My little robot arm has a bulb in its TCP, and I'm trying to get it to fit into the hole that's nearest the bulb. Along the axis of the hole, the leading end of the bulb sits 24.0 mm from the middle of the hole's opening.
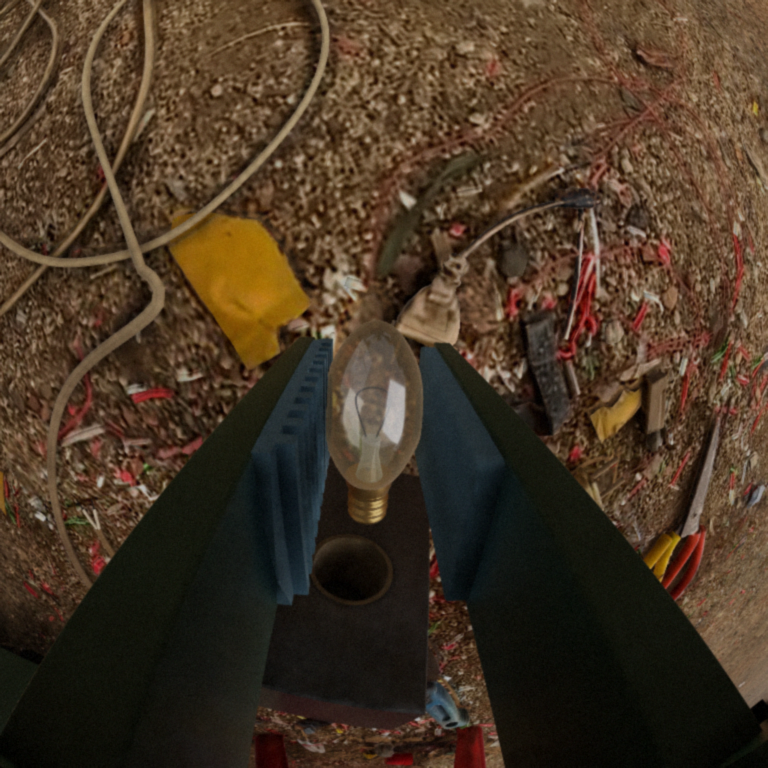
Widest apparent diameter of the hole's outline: 76 px
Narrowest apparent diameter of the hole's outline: 62 px
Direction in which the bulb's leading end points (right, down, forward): [-0.07, 0.92, 0.37]
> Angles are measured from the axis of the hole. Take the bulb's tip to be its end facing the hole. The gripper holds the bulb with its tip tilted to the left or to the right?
The tip is tilted to the right.
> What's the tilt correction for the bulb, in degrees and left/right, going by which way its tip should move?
10° left
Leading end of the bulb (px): x=366, y=519
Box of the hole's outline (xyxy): [313, 537, 388, 600]
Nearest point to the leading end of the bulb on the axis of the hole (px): x=367, y=518
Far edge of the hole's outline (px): x=360, y=539
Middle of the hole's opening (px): x=351, y=567
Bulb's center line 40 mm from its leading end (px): x=376, y=360
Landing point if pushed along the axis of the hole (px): x=350, y=568
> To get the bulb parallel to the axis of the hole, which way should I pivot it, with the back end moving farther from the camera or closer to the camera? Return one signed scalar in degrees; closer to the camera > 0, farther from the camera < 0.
+7
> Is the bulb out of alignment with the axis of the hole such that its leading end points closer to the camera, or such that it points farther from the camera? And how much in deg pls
Closer, 7°
